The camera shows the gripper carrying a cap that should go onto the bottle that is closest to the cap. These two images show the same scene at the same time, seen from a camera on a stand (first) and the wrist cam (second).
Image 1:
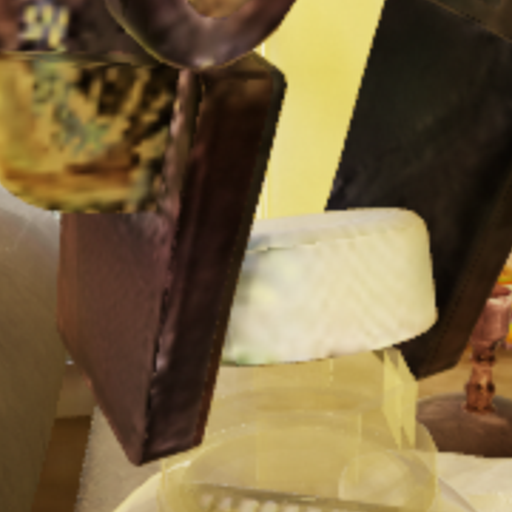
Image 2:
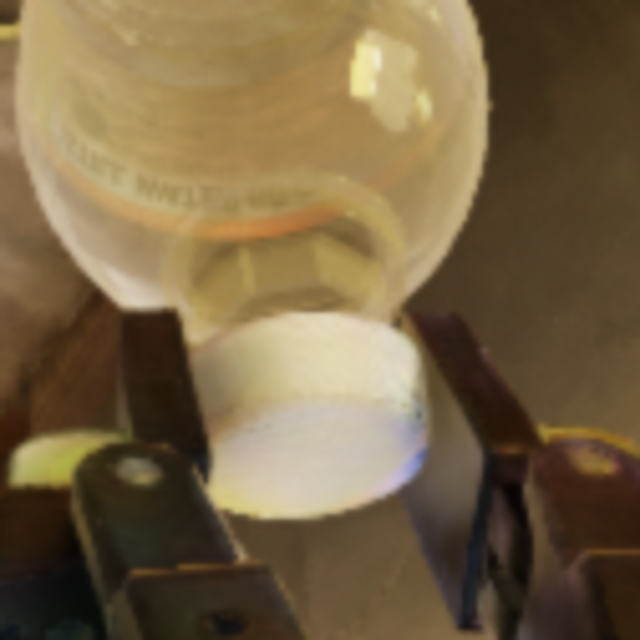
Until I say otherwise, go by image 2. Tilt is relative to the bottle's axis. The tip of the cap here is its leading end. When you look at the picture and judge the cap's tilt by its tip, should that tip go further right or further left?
The tip should go further left.

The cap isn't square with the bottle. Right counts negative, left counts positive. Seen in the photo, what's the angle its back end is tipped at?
2.5°

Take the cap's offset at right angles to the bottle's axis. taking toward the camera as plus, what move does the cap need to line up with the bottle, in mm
+1.6 mm

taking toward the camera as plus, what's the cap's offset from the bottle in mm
-1.6 mm

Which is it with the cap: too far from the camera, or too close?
Too far from the camera, 1.6 mm.

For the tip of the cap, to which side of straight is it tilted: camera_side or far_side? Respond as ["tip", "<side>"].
["tip", "camera_side"]
